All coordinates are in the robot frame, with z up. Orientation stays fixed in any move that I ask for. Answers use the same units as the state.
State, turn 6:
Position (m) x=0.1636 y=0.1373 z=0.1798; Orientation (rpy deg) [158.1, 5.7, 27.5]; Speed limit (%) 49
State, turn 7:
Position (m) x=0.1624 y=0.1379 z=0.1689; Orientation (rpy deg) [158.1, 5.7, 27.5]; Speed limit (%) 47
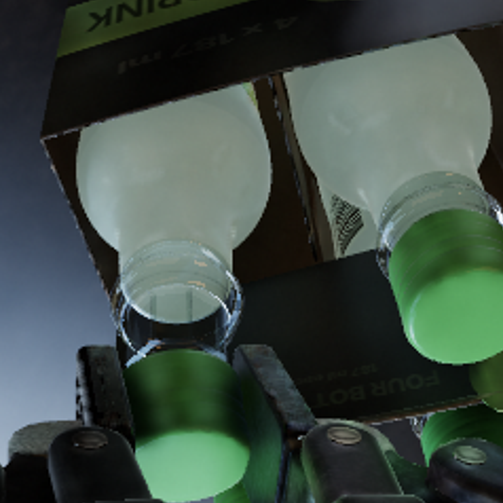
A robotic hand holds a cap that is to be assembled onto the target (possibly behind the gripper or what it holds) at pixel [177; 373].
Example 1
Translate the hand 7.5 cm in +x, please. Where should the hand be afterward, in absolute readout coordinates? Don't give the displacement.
x=0.2374 y=0.1379 z=0.1689
